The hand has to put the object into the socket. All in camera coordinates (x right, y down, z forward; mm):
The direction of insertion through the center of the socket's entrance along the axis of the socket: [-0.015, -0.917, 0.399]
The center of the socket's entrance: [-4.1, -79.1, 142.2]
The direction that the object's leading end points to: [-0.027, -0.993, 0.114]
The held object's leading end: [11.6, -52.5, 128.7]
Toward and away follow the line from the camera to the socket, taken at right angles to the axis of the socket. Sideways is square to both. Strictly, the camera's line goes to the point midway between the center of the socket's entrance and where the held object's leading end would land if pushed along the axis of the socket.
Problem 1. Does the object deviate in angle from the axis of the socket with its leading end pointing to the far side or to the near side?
near side
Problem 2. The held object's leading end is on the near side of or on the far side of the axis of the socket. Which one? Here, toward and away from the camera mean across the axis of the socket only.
near side
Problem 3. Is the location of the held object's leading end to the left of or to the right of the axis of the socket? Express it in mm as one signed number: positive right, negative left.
+15
